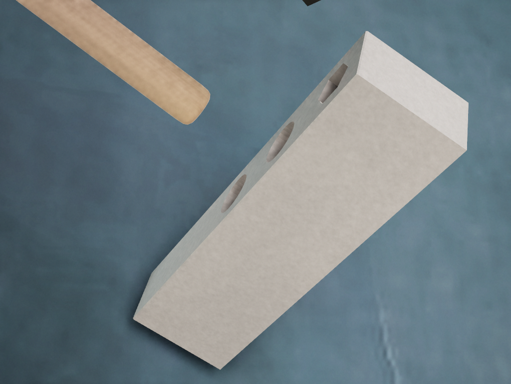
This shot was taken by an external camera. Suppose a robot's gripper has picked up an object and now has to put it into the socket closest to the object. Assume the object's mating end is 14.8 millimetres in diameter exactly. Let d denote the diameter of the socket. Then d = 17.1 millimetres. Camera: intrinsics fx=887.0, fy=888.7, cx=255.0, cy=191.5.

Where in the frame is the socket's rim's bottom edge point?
x=266, y=162

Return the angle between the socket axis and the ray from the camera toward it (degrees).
78 degrees

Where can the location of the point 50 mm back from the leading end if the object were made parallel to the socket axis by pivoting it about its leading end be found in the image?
x=74, y=28

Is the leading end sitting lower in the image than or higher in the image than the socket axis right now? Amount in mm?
Lower, 6 mm

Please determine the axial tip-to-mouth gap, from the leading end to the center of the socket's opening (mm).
30 mm

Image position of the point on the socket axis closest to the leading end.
x=209, y=95

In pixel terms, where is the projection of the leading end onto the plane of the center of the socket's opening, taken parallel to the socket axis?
x=270, y=156

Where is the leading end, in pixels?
x=200, y=110

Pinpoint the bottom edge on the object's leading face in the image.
x=188, y=126

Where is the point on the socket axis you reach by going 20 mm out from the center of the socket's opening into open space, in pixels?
x=233, y=111

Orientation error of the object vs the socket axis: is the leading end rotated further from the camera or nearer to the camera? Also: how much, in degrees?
Further, 1 degree

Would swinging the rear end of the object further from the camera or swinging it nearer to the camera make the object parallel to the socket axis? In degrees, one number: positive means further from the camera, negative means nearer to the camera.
1

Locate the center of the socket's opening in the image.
x=280, y=141

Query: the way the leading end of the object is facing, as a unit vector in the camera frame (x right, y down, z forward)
[0.78, 0.57, 0.25]
